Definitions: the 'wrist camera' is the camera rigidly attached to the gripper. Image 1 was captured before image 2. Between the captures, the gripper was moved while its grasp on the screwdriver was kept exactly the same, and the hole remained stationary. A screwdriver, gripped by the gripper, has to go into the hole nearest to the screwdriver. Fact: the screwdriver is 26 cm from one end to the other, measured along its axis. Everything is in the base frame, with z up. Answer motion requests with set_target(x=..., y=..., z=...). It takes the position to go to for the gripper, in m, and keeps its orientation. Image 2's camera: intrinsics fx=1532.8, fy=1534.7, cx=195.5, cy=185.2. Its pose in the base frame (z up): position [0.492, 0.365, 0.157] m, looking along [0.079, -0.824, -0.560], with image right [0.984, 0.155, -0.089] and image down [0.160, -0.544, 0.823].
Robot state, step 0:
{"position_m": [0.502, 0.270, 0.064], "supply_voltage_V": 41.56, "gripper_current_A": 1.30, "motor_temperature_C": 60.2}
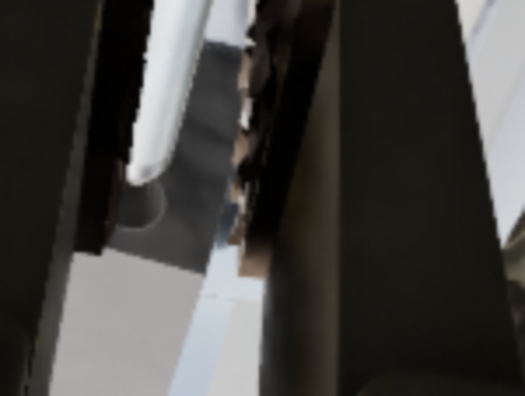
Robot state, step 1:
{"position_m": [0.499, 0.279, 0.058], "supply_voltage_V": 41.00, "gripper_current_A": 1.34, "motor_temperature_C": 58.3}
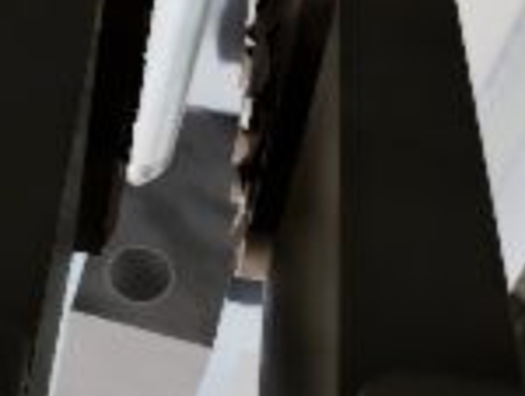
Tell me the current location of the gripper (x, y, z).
[0.499, 0.279, 0.058]
